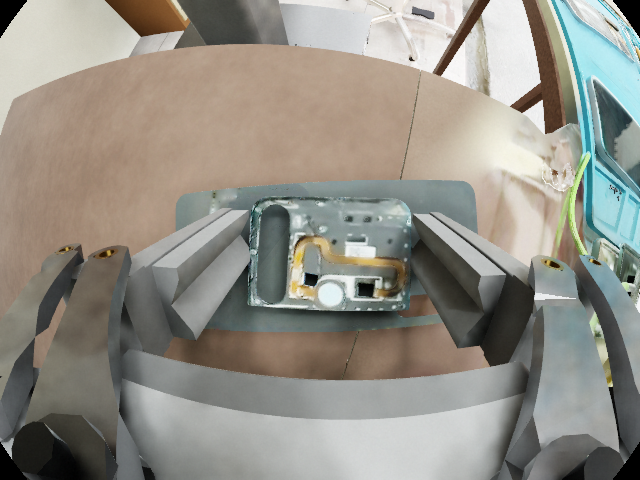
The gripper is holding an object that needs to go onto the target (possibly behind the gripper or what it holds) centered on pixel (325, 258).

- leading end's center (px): (329, 253)
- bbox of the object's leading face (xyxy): [248, 197, 409, 309]
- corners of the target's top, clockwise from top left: (175, 194), (474, 180), (476, 318), (183, 327)
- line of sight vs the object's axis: 1°
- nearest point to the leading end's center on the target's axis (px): (325, 259)

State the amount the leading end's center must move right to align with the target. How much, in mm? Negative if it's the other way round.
-1.9

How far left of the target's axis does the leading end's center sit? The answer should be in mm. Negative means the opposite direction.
-1.9

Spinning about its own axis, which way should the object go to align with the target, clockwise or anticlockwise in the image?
It should go anticlockwise.

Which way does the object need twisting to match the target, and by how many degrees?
Counterclockwise, 4°

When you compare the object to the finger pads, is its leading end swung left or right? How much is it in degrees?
Hard to tell from this view: somewhere between 29° left and 7° right. A closer look or another angle would help.
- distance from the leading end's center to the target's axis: 3.4 mm
